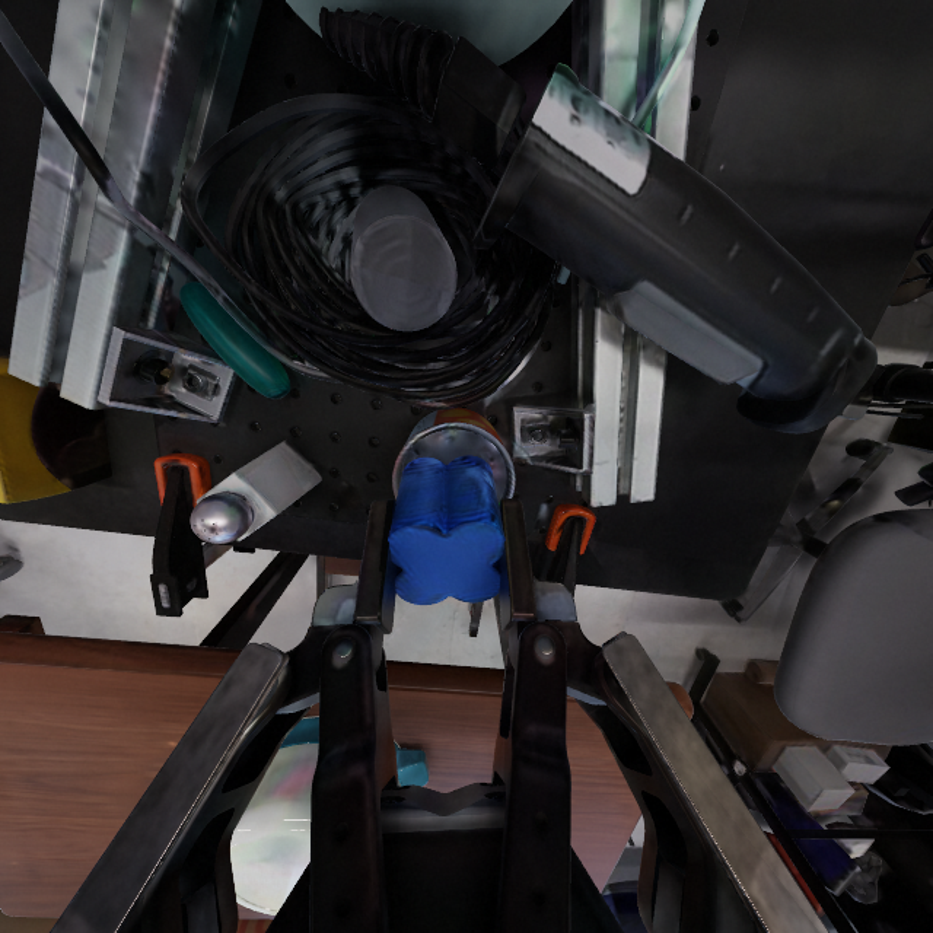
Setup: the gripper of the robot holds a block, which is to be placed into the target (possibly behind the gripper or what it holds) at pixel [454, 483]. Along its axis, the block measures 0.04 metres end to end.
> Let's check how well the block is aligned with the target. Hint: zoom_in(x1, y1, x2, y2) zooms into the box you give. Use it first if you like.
zoom_in(330, 350, 620, 640)
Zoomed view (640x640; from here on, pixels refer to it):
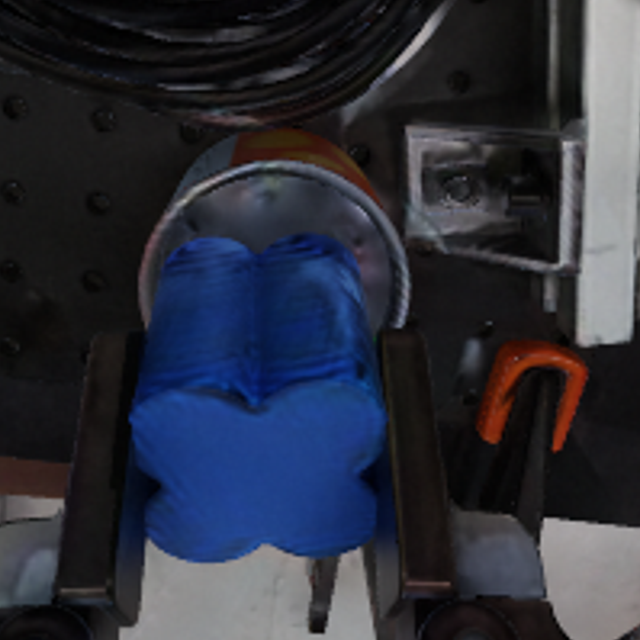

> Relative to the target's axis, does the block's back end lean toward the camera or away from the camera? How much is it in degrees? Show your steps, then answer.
Leading end at [263, 317]
30 mm back along its center line: [261, 431]
If it were straight, that would be at [261, 397]
The difference has a component of 36.8 px away from the camera
At about 5.69 px/mm, that's 36.8 / 5.69 = 6.5 mm
Its back end leans asin(6.5 / 30) = 13° that way, so its leading end points toward the camera
=> away, 13°

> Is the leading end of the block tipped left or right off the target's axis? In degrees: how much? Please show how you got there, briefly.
Leading end at [263, 317]
30 mm back along its center line: [261, 431]
If it were straight, that would be at [261, 397]
The difference has a component of 0.6 px left
At about 6.5 px/mm, that's 0.6 / 6.5 = 0.1 mm
Its back end leans asin(0.1 / 30) = 0° that way
=> 0°

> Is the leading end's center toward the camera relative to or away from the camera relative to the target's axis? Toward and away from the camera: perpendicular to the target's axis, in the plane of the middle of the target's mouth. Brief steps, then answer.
Leading end at [263, 317], target at [275, 294]
Gap along the axis ≈ 33.7 mm
Pushed straight in, it lands at [264, 259]
Its miss has a component of 34.9 px toward the camera
Scale that way ≈ 3.97 px/mm
Offset = 34.9 / 3.97 = 8.8 mm
=> toward
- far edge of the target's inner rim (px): [275, 401]
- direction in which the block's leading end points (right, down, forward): [-0.04, -0.52, 0.85]
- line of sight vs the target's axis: 22°
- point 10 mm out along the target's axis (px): [275, 311]
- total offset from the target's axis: 9.2 mm
